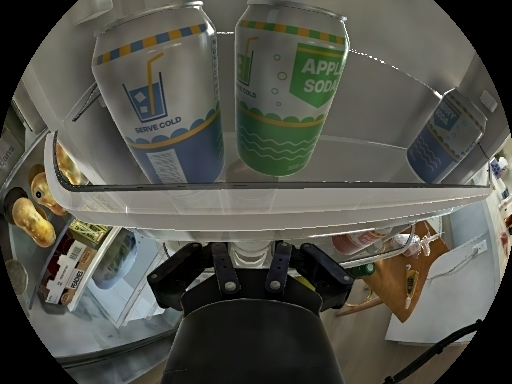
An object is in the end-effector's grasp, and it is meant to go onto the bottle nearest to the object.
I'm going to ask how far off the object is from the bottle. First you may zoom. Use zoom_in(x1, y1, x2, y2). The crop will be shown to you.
zoom_in(180, 200, 280, 300)
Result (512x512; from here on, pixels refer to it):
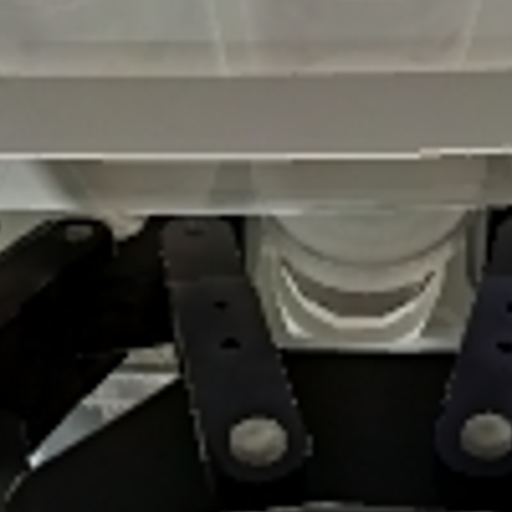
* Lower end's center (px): x=366, y=187
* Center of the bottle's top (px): x=360, y=239
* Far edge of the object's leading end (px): x=378, y=90
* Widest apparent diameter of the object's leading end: 218 px
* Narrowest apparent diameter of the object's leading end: 202 px
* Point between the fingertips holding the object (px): x=366, y=163
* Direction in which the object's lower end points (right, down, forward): [-0.04, 0.55, 0.83]
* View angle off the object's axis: 20°
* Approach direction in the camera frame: [-0.06, 0.54, 0.84]
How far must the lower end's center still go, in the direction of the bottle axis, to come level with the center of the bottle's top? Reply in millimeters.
Hard to tell at this size: about 27 to 50 mm. A closer look would settle it.
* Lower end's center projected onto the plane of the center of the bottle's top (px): x=361, y=228
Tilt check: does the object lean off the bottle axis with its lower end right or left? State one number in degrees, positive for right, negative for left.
1
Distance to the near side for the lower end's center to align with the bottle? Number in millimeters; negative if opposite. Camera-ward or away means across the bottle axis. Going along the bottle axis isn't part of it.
3
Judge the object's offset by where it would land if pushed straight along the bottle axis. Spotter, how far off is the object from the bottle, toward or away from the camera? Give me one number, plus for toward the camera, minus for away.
-3 mm
